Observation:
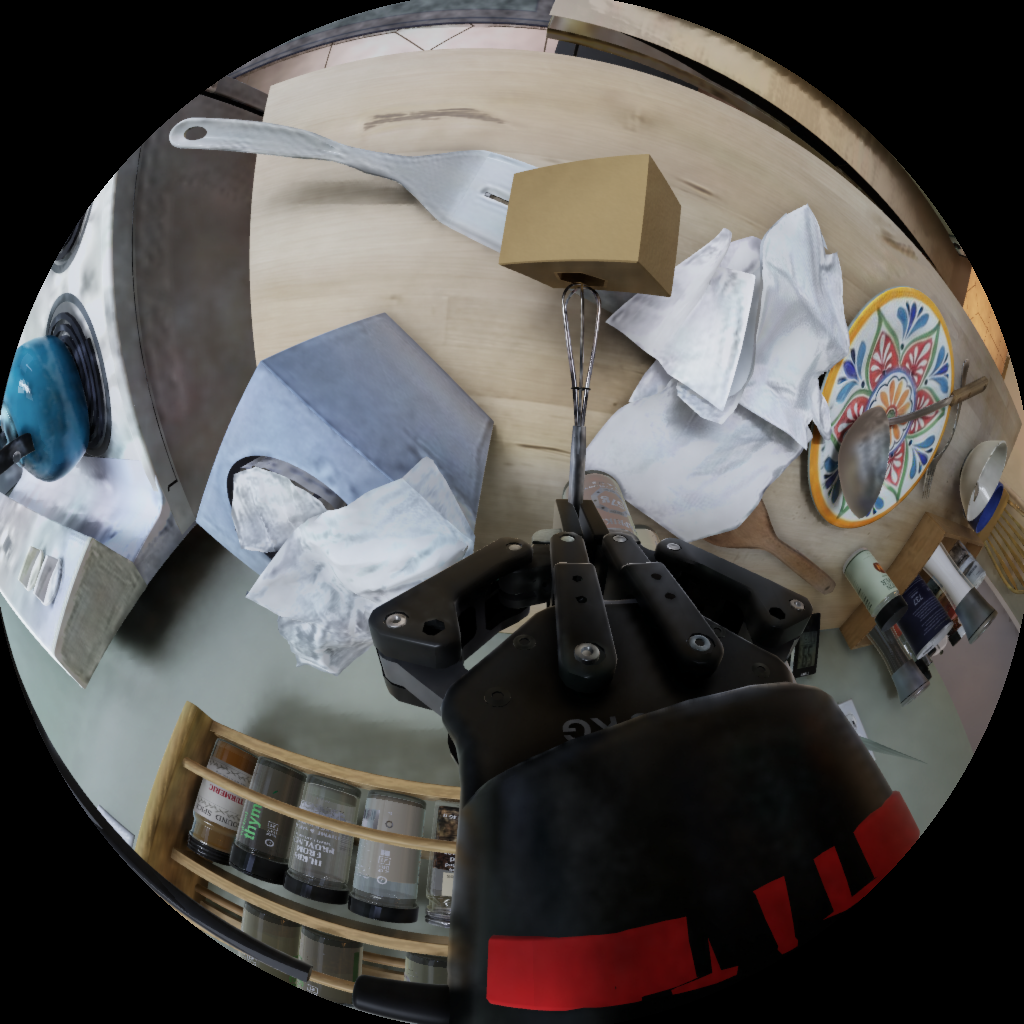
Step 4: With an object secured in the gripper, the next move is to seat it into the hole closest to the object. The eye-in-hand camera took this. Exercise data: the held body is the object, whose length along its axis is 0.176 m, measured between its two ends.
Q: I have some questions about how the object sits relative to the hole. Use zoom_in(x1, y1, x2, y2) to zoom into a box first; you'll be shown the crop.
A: zoom_in(500, 270, 690, 460)
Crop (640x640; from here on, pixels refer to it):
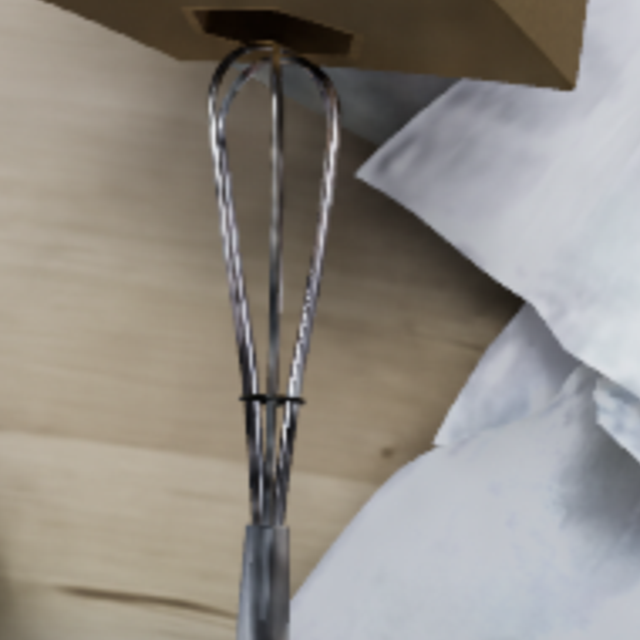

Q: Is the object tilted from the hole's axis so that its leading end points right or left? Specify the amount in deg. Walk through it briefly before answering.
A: Leading end at (275, 42)
50 mm back along its center line: (269, 410)
If it were straight, that would be at (216, 404)
The difference has a component of 52.6 px right
At about 7.77 px/mm, that's 52.6 / 7.77 = 6.8 mm
Its tail end leans asin(6.8 / 50) = 8° that way, so its leading end points left
Final answer: 8 deg left

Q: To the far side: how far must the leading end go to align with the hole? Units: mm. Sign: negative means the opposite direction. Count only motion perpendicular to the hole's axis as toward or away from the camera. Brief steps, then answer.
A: Leading end at (275, 42), hole at (274, 32)
Gap along the axis ≈ 0.6 mm
Pushed straight in, it lands at (275, 38)
Its miss has a component of 5.1 px to the far side
Scale that way ≈ 1.82 px/mm
Offset = 5.1 / 1.82 = 2.8 mm
Final answer: -2.8

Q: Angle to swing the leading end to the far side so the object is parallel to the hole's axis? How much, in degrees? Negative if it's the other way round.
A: -7

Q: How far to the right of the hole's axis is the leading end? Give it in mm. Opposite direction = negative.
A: 0.3
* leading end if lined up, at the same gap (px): (273, 36)
